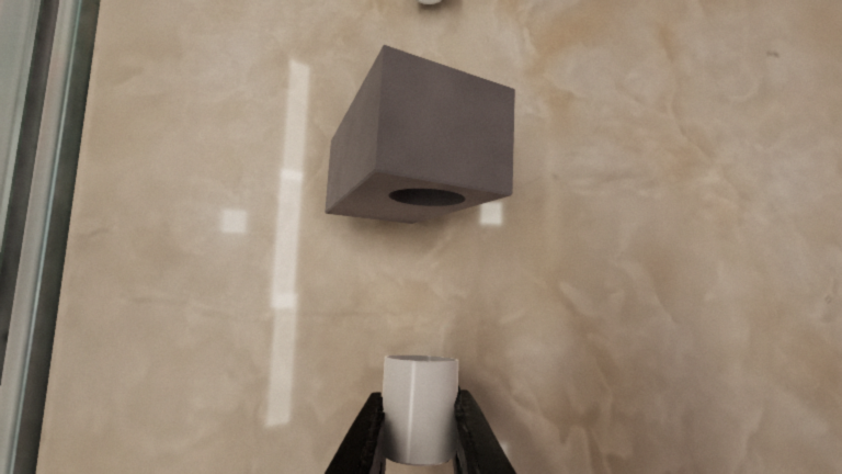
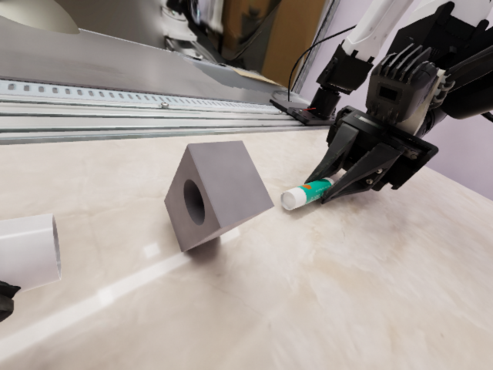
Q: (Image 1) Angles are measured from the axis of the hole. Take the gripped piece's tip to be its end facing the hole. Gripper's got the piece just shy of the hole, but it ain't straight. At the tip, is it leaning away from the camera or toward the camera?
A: Away
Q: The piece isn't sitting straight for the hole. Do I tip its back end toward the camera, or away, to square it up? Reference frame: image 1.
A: Away
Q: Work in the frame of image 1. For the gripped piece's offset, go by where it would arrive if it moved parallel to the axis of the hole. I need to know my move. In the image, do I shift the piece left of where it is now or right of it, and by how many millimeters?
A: Left of it, 0.7 mm
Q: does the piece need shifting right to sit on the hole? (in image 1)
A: no
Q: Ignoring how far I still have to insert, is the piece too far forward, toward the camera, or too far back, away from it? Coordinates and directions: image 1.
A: It's too far back.
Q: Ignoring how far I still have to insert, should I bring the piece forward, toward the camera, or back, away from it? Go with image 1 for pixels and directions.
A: I should bring it forward.
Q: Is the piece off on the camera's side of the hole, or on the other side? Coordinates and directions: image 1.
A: the other side
